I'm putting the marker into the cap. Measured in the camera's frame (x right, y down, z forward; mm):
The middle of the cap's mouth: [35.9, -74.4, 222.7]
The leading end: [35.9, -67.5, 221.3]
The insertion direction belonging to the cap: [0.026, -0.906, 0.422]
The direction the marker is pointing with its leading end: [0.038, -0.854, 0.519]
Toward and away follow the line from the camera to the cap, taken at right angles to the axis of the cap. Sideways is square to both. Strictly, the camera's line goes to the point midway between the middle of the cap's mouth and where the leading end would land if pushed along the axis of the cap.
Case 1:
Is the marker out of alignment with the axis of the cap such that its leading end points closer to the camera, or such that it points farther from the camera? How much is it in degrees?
6° farther
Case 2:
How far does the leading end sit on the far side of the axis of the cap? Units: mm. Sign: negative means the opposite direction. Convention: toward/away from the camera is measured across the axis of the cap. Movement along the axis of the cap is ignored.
1.6
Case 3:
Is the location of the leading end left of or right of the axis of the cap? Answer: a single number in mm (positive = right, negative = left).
-0.1
